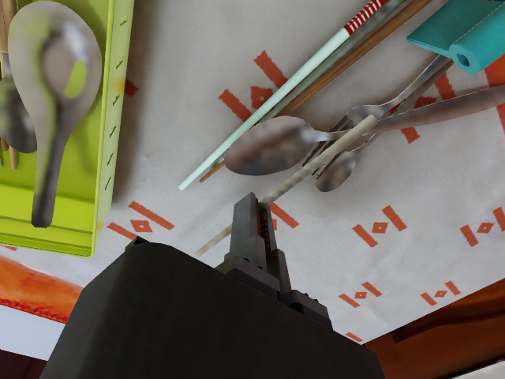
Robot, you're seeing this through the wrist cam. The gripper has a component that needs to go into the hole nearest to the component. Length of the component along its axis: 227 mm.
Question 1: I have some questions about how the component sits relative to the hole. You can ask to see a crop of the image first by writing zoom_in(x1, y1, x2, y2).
zoom_in(300, 0, 490, 190)
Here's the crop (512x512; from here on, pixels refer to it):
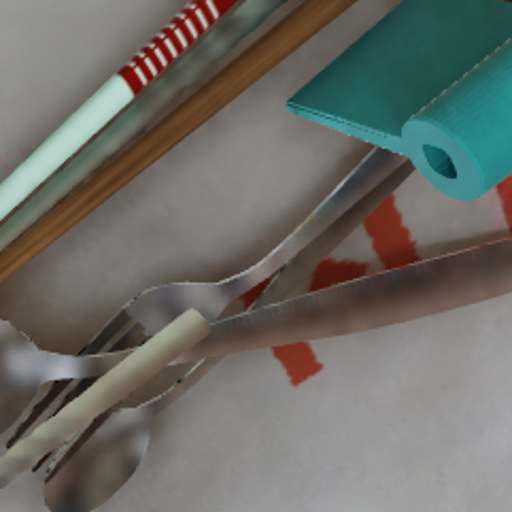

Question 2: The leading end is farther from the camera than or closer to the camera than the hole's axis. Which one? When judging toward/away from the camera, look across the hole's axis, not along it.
closer

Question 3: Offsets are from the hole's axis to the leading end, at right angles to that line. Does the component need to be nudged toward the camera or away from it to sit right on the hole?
Away from it

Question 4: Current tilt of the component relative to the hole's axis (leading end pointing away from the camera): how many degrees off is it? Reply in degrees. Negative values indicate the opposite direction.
0

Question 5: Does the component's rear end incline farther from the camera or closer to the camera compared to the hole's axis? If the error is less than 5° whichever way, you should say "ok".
ok
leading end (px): x=202, y=318
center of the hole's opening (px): x=439, y=161
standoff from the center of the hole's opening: 45.2 mm
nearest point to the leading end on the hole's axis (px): x=212, y=335
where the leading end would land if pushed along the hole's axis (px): x=440, y=132
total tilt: 1°
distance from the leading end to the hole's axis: 8.0 mm
